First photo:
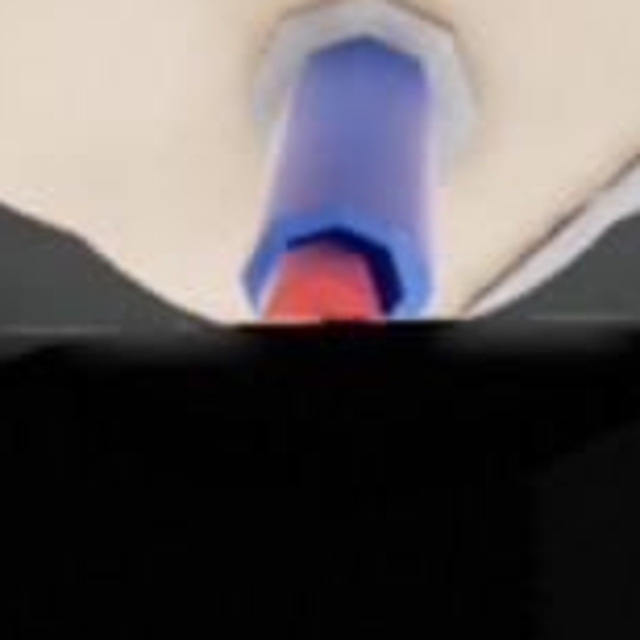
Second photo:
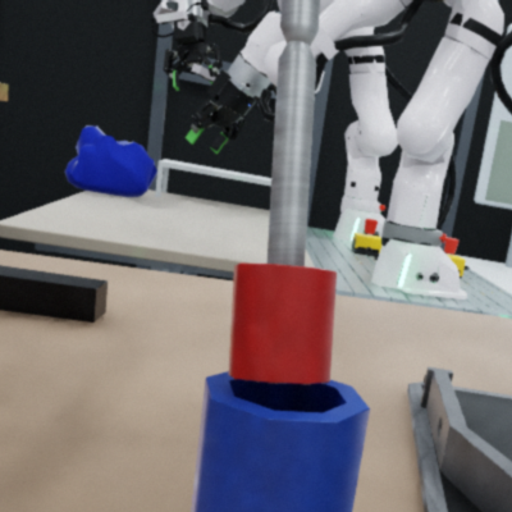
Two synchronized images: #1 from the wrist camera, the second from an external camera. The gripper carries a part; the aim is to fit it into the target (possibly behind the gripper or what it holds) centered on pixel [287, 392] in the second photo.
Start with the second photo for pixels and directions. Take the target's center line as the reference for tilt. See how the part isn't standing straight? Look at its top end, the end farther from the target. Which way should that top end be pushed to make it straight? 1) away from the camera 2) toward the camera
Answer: 2

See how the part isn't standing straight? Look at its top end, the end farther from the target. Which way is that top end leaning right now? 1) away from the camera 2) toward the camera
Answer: 1

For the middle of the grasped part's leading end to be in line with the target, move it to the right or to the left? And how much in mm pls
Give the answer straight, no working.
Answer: 2.0 mm right

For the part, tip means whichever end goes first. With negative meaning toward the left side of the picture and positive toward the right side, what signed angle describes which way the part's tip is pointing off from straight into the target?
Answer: +5°

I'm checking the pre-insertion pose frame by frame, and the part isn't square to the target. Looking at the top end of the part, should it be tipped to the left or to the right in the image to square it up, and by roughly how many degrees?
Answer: To the right, about 5°
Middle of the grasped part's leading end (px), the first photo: (319, 295)
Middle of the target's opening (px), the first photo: (335, 287)
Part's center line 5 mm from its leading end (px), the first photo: (319, 304)
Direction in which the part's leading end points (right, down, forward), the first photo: [0.00, -0.30, 0.95]
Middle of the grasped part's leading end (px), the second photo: (279, 379)
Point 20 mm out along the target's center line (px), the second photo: (302, 290)
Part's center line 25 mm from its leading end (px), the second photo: (286, 246)
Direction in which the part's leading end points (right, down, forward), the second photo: [-0.07, 1.00, 0.06]
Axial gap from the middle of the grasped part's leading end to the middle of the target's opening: 2.8 mm
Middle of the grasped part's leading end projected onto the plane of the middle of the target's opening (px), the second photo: (277, 393)
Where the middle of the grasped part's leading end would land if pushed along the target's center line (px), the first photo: (320, 287)
